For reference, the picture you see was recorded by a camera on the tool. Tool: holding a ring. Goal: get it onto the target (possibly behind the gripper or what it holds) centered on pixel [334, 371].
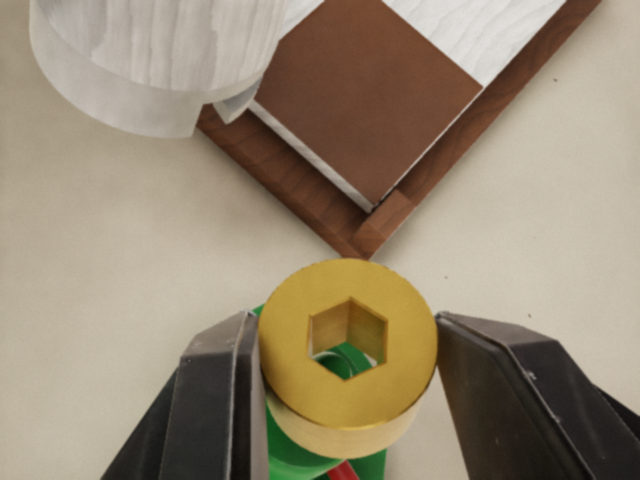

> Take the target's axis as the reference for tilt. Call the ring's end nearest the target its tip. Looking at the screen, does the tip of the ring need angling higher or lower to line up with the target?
Higher
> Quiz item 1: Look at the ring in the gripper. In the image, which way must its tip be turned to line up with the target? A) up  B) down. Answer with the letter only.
A
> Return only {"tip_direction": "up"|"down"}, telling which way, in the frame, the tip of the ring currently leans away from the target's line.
{"tip_direction": "down"}
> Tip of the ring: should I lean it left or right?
Left.
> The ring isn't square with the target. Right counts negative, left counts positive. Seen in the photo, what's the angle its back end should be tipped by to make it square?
-18°
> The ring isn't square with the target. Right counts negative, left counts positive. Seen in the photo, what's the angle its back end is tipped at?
18°
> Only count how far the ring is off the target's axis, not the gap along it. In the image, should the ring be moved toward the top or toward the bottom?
Top
